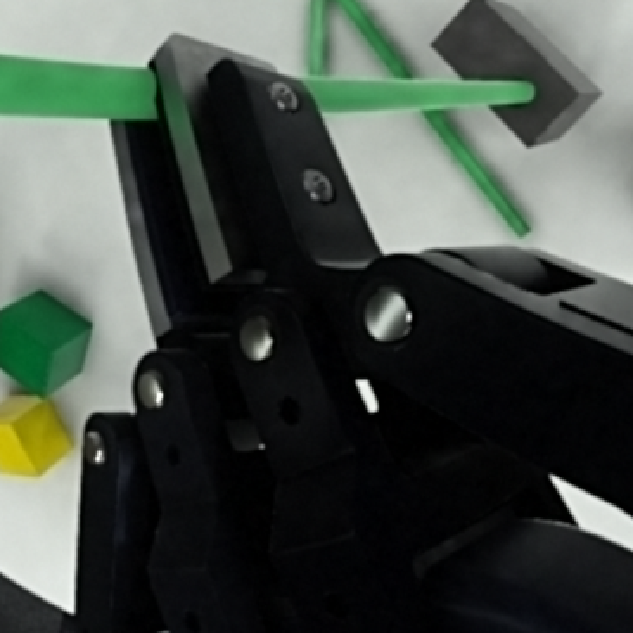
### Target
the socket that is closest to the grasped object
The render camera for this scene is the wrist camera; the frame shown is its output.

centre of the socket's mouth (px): (517, 93)
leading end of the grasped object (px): (524, 92)
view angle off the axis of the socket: 17°
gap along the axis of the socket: 4 mm
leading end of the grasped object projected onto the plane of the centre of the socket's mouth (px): (527, 92)
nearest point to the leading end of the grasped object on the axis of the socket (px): (514, 93)
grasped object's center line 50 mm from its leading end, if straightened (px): (480, 91)

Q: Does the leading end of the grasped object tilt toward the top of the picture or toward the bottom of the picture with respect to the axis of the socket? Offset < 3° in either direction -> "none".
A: none

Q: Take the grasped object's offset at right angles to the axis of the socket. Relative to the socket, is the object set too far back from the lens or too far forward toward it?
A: Too far forward toward the lens, 4 mm.

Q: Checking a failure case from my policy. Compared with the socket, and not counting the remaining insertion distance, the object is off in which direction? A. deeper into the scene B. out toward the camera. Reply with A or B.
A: B

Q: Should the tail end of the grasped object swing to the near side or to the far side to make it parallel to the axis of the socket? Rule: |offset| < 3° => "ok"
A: ok

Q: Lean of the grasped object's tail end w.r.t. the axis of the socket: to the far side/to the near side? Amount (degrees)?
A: far side, 1°
